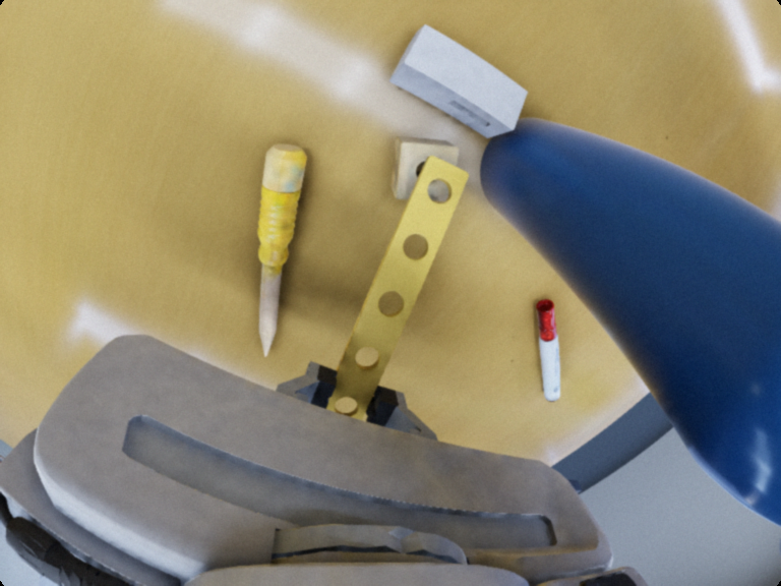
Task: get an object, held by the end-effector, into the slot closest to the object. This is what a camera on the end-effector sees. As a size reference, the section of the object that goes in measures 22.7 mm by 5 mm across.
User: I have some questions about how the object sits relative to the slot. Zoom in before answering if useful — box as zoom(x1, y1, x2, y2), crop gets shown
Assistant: zoom(330, 80, 640, 390)
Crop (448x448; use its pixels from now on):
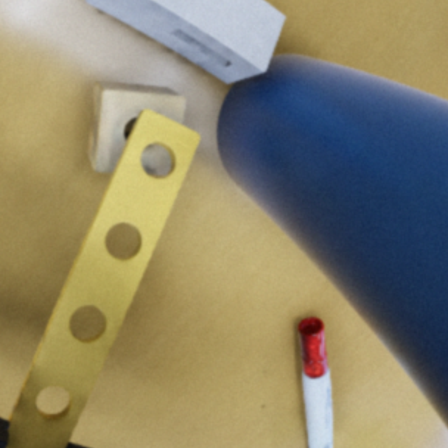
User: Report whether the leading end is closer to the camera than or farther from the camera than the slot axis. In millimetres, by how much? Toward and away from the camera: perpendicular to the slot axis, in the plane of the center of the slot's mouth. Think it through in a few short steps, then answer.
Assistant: Leading end at (172, 121), slot at (202, 48)
Gap along the axis ≈ 28.1 mm
Pushed straight in, it lands at (200, 55)
Its miss has a component of 7.7 px farther from the camera
Scale that way ≈ 1.23 px/mm
Offset = 7.7 / 1.23 = 6.3 mm
=> 6.3 mm farther
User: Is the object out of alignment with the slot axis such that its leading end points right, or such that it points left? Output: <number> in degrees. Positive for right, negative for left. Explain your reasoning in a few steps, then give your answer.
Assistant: Leading end at (172, 121)
50 mm back along its center line: (115, 252)
If it were straight, that would be at (116, 252)
The difference has a component of 1.6 px left
At about 2.98 px/mm, that's 1.6 / 2.98 = 0.5 mm
Its rear end leans asin(0.5 / 50) = 1° that way, so its leading end points right
=> +1
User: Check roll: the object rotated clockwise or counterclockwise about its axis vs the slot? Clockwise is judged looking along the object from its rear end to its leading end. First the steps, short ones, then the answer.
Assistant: Across its leading end, its midline runs from (144, 106) to (199, 135)
Matched to the slot, that would run from (146, 105) to (197, 136)
So it's rolled about 7° counterclockwise
=> Counterclockwise
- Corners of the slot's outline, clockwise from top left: (170, 33), (177, 28), (233, 63), (224, 67)
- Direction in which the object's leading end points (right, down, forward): [0.40, -0.91, -0.09]
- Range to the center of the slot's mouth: 17.7 cm
